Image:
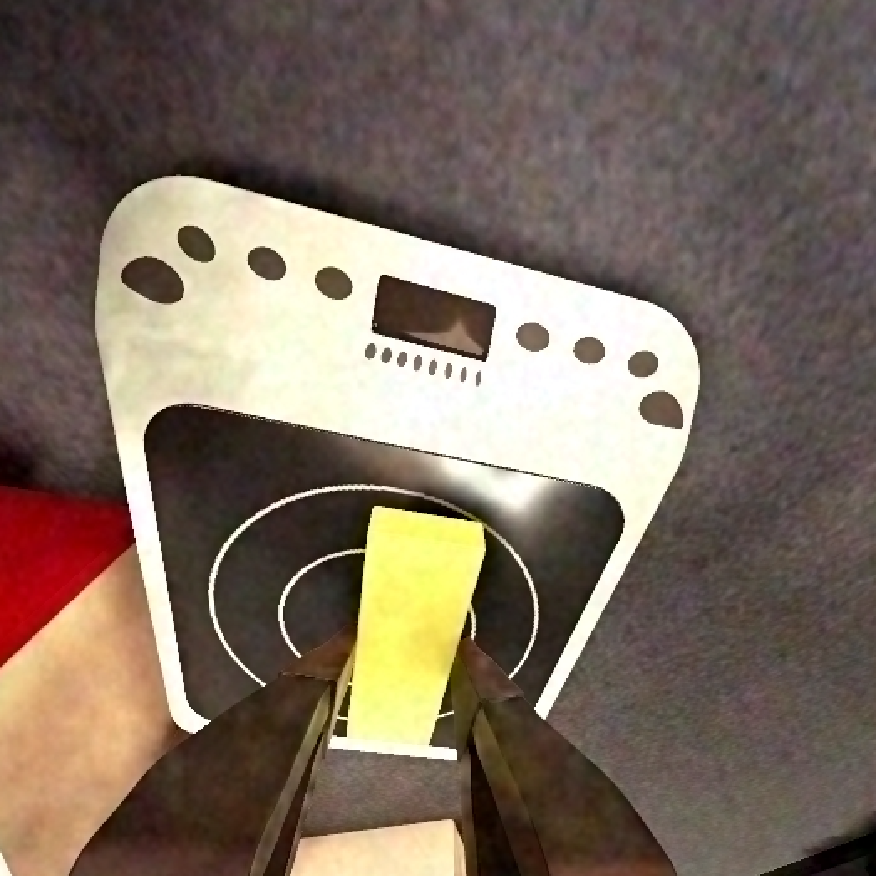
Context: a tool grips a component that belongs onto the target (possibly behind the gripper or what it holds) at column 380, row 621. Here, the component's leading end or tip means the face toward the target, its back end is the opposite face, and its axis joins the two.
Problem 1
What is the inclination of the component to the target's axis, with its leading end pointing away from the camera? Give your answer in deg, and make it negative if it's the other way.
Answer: -1.6
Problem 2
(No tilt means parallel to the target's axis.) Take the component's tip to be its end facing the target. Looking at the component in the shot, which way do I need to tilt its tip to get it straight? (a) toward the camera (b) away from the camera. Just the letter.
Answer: b
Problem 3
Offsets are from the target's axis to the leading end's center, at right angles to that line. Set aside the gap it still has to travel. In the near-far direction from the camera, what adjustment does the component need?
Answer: Move it farther from the camera.
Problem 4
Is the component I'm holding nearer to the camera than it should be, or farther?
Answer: It's nearer than it should be.
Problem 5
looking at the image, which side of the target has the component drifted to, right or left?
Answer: right
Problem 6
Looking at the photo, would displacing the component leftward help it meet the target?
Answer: Yes
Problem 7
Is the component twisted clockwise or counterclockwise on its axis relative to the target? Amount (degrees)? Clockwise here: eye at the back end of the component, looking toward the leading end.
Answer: 1.3° counterclockwise
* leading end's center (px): (406, 629)
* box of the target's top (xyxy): [96, 319, 683, 767]
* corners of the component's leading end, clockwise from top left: (373, 503), (483, 521), (429, 716), (351, 708)
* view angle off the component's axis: 45.0°
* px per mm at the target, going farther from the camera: 2.3
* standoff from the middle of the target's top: 15 mm
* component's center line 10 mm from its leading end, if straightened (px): (404, 655)
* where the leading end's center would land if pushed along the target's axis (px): (409, 596)
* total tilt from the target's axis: 1.6°
